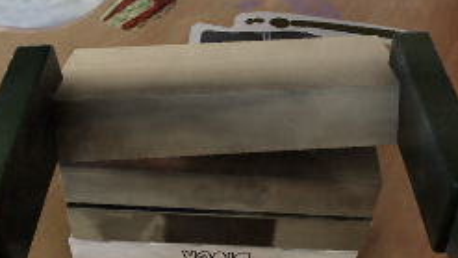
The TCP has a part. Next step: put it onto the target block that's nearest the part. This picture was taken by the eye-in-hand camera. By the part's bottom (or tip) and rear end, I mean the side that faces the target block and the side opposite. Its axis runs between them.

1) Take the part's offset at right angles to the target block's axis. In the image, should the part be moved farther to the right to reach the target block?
No

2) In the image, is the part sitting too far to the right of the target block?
Yes

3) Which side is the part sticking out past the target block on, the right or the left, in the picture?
right

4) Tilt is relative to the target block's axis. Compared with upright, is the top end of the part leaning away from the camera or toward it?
away

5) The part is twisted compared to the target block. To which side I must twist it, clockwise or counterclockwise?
Clockwise

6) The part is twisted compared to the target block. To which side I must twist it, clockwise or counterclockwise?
Clockwise

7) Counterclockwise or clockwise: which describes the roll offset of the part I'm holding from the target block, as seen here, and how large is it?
Counterclockwise, 2.9°.

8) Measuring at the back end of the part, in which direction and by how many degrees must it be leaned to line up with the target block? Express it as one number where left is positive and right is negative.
-5.9°

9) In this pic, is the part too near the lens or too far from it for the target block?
Too near

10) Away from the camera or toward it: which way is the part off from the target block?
toward
